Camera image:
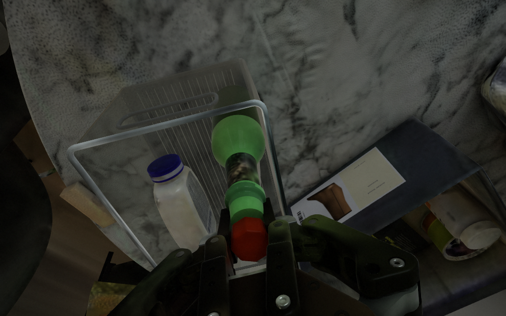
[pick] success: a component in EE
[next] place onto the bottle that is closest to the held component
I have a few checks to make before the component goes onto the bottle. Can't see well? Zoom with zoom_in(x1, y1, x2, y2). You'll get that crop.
zoom_in(210, 180, 310, 280)
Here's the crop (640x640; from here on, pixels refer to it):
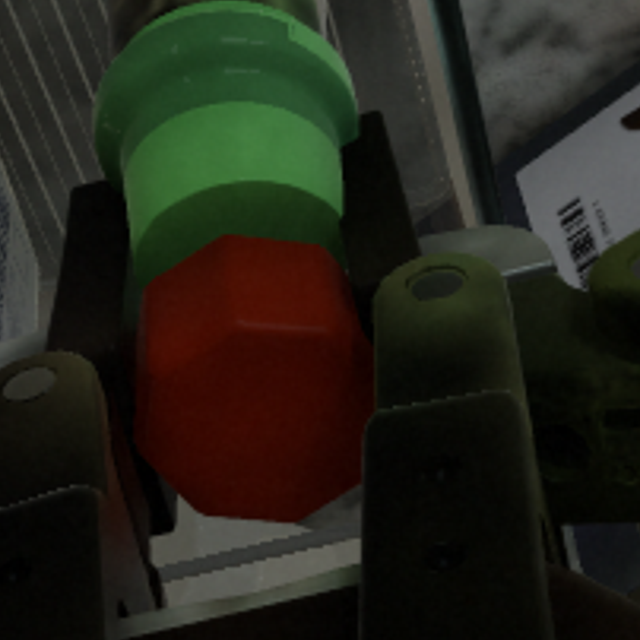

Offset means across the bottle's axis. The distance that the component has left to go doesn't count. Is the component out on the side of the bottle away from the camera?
Yes

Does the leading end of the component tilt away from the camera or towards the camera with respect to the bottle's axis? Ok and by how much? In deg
Away, 14.7°

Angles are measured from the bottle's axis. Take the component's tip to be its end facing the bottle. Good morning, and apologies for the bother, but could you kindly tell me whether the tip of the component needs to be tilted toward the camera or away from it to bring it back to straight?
Toward

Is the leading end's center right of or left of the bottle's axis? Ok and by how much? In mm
Right, 0.2 mm

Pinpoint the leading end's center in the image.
(254, 338)

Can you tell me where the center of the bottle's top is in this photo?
(243, 258)

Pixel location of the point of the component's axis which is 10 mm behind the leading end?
(262, 404)

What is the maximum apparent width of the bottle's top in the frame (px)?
219 px

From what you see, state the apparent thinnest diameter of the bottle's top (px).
150 px

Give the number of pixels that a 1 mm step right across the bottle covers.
10.1

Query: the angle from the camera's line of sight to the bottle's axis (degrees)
48.4°

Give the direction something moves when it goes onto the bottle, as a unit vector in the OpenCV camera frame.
[-0.11, -0.58, 0.81]

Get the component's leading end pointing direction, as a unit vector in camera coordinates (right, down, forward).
[-0.08, -0.35, 0.93]

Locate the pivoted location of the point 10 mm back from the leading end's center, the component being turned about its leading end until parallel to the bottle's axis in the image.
(265, 424)

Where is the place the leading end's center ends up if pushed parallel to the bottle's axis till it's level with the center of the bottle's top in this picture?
(248, 287)

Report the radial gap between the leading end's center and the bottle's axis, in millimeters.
4.4 mm
